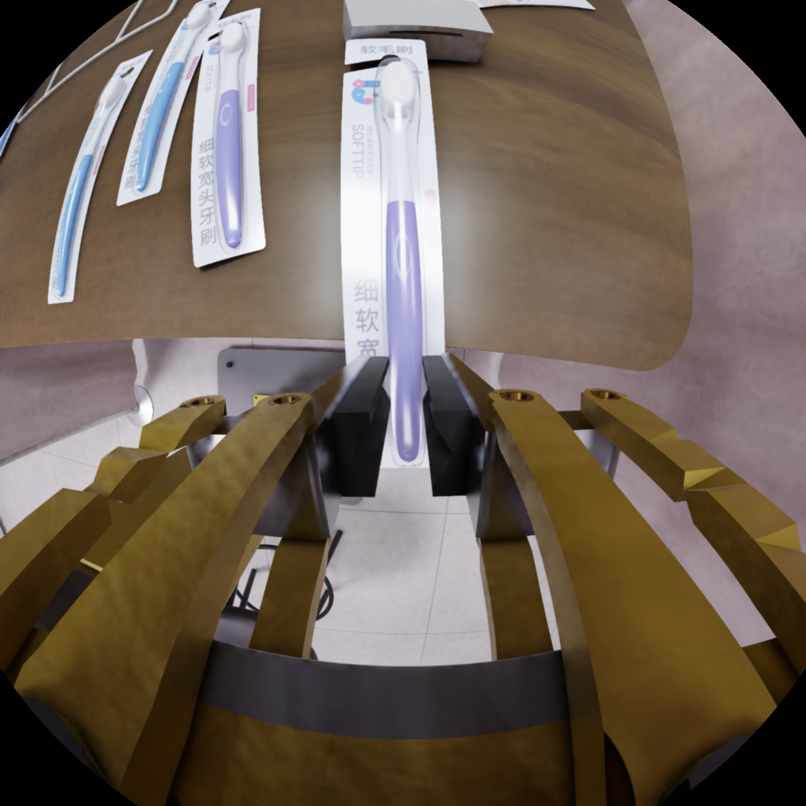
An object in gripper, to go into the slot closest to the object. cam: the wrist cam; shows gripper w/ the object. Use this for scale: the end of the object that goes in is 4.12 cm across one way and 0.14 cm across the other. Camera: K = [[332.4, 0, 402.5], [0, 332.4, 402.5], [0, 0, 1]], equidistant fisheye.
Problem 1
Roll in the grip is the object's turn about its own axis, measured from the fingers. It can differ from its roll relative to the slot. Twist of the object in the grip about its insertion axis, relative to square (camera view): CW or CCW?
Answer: CW
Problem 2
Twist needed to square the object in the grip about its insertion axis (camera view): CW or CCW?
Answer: CCW
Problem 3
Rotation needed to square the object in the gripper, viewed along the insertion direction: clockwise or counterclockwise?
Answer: Counterclockwise
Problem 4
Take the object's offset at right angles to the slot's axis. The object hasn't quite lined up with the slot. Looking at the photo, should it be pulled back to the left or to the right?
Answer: It should be pulled back to the right.
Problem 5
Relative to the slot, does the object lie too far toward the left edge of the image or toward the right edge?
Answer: It lies too far toward the left edge.
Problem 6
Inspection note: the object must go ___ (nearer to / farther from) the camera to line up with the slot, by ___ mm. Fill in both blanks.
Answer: Farther from, 6.6 mm
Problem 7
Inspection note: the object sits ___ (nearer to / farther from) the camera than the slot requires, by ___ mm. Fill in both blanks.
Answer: Nearer to, 6.6 mm
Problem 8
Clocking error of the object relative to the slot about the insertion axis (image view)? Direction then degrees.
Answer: CCW 5 deg
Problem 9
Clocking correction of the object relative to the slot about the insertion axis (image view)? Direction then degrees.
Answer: CW 5 deg
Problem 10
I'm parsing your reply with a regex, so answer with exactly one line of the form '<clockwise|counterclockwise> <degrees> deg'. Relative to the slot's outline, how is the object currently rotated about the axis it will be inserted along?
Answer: counterclockwise 5 deg
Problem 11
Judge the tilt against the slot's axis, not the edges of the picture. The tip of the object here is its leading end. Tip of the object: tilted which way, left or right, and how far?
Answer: 9° to the right
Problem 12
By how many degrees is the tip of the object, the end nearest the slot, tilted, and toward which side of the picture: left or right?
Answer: 9° to the right
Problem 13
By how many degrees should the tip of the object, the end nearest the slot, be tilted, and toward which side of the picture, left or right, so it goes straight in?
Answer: 9° to the left
